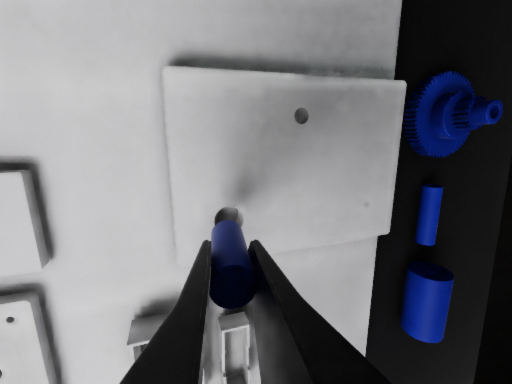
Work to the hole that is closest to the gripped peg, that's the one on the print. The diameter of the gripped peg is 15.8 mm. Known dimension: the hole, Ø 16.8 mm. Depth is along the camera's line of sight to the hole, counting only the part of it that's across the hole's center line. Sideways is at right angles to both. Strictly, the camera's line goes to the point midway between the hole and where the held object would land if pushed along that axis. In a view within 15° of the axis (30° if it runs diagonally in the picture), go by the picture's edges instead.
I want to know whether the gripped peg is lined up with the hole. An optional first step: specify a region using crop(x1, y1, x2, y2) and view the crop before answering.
crop(170, 200, 290, 320)
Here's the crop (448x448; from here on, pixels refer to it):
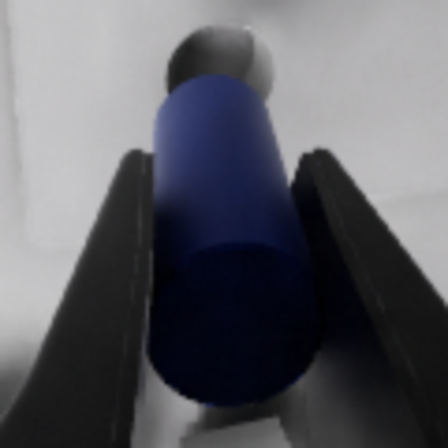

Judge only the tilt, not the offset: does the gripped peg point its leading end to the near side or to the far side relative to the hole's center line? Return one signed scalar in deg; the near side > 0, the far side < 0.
-6

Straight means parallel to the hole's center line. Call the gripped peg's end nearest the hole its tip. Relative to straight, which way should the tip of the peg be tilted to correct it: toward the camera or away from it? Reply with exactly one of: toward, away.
toward

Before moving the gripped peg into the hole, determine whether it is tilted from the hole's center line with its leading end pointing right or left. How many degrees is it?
7° right

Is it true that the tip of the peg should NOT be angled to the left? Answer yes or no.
no

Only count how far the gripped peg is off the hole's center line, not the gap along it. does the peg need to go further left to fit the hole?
no

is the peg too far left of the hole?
yes

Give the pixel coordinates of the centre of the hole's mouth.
[221, 76]

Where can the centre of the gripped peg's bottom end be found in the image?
[212, 129]

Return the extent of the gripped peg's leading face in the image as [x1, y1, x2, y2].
[153, 73, 271, 184]

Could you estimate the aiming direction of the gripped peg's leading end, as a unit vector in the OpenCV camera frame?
[-0.15, -0.19, 0.97]

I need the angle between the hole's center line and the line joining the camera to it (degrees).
22

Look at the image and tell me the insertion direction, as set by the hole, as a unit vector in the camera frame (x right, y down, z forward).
[-0.31, -0.21, 0.93]

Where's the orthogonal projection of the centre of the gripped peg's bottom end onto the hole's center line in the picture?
[252, 121]

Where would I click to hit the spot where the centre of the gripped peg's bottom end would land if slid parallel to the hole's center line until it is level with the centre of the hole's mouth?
[187, 83]
